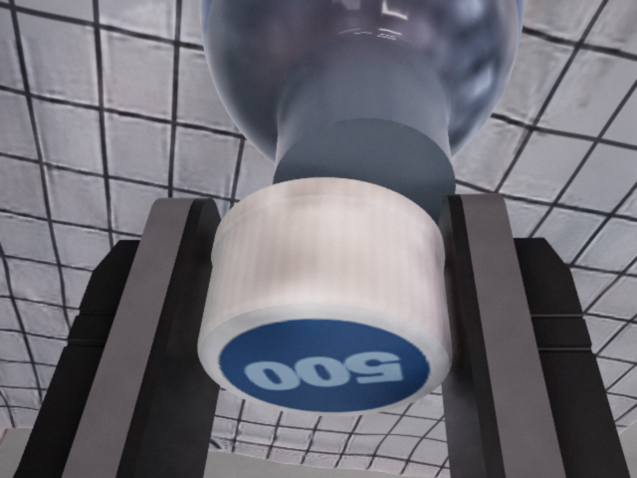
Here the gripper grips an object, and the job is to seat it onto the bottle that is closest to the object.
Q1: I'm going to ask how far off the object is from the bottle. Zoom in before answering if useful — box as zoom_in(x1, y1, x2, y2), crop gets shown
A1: zoom_in(180, 20, 550, 390)
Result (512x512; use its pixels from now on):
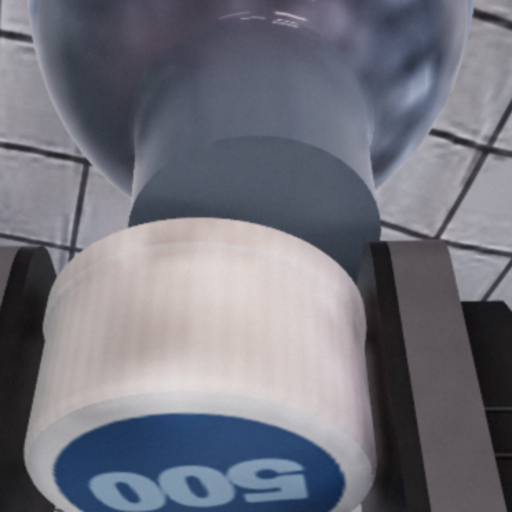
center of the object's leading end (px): (205, 327)
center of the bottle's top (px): (252, 242)
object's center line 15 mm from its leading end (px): (199, 464)
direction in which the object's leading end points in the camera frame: [0.05, -0.78, 0.62]
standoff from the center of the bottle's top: 6 mm
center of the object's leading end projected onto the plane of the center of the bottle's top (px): (206, 283)
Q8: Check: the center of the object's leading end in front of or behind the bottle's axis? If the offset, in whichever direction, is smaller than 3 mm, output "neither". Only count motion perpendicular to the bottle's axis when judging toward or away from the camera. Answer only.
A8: behind
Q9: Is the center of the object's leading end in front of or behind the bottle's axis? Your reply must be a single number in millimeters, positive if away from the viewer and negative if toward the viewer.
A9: 6
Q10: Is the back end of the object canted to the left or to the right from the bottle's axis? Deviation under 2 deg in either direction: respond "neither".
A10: neither
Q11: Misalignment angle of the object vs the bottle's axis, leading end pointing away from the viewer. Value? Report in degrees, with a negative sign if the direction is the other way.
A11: -6
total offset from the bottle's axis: 7 mm
